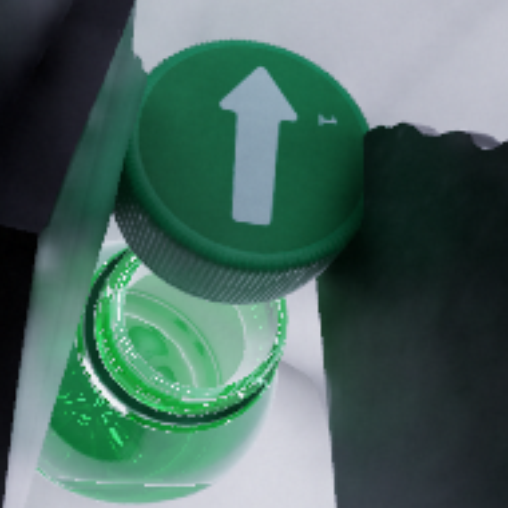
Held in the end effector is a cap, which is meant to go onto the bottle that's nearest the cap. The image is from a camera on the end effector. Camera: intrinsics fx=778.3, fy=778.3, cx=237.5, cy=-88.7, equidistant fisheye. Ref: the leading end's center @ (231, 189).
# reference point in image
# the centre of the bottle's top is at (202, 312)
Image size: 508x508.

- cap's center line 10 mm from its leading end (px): (250, 153)
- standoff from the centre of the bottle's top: 18.8 mm
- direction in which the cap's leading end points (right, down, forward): [-0.23, 0.70, 0.68]
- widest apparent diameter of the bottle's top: 179 px
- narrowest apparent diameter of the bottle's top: 165 px
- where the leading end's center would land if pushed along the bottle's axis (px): (198, 235)
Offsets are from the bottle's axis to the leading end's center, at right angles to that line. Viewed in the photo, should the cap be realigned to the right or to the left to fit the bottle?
Right
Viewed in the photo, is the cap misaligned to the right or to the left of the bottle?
Left
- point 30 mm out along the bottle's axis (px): (265, 253)
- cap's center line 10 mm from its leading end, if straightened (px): (253, 158)
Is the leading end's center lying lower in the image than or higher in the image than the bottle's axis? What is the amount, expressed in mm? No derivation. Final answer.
higher, 11.5 mm
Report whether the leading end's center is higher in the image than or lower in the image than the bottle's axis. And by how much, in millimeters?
higher, 11.5 mm
